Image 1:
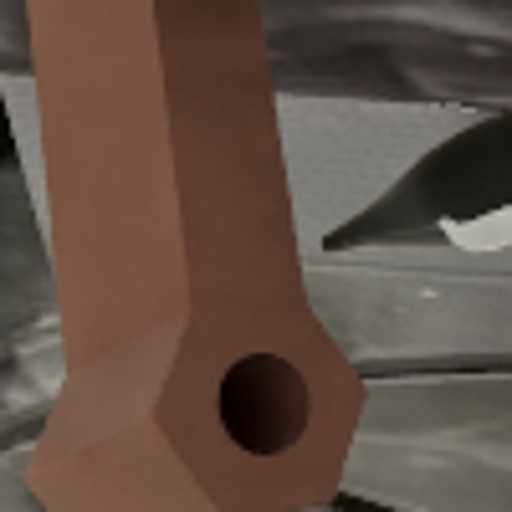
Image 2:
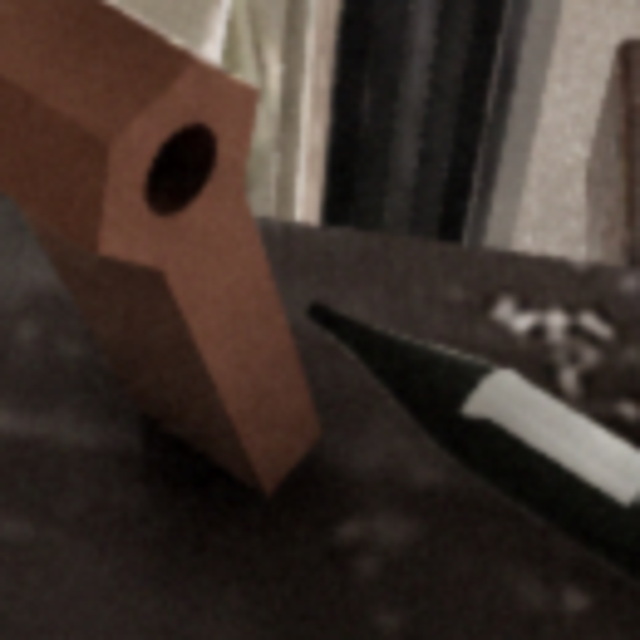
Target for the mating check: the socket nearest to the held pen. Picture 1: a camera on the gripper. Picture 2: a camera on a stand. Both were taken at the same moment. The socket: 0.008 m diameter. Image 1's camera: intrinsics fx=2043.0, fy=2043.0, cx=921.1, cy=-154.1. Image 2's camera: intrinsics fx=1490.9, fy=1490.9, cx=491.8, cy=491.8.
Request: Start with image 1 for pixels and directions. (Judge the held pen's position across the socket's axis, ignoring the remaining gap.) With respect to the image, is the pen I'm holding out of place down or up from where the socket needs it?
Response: up
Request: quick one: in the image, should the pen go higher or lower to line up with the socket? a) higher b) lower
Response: b
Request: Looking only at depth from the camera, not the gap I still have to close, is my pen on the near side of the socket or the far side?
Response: It's on the far side.
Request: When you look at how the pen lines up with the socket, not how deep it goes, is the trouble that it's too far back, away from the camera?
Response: Yes
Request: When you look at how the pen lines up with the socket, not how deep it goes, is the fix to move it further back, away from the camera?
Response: No
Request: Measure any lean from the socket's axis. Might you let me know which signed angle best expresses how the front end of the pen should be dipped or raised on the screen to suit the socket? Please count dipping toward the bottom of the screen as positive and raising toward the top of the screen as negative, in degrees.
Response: +4°
